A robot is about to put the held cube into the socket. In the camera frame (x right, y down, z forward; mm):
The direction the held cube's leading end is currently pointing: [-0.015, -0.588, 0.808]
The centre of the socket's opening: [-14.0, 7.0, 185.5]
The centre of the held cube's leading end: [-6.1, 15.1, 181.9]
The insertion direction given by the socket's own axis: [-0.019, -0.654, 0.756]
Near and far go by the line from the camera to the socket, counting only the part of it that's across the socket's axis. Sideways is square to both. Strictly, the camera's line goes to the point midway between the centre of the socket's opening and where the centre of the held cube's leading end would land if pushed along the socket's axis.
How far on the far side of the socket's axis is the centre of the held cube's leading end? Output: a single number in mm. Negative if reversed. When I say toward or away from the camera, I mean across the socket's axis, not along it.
3.3
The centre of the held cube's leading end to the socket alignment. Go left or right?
Left
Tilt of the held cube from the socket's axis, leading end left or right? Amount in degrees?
0°
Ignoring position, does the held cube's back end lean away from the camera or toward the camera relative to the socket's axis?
Toward
